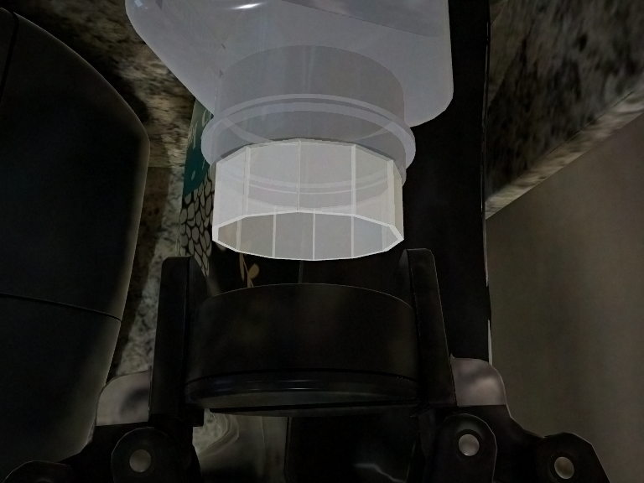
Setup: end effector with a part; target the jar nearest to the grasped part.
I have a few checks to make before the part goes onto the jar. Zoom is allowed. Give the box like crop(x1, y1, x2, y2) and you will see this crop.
crop(140, 110, 460, 430)
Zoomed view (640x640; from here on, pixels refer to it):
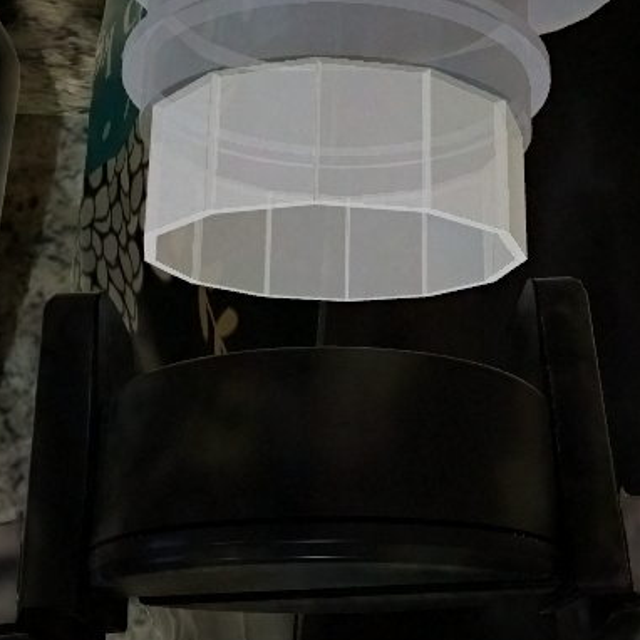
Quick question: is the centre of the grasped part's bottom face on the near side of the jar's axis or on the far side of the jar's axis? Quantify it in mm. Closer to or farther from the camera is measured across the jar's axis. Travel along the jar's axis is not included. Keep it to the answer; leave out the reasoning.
3.1 mm to the far side
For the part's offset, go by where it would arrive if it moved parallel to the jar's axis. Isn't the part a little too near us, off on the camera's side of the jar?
No
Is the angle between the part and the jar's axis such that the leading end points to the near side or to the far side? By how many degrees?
10 degrees to the far side
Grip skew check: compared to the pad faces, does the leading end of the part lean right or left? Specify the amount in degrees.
3 degrees right
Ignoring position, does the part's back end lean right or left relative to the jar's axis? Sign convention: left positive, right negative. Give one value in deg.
-1
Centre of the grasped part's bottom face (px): [327, 417]
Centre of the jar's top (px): [334, 260]
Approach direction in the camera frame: [0.01, -0.97, 0.25]
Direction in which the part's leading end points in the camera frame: [-0.01, -0.91, 0.41]
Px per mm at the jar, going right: 8.1
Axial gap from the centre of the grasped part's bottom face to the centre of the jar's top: 18.9 mm
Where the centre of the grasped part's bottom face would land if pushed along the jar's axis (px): [330, 266]
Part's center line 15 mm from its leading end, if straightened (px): [325, 545]
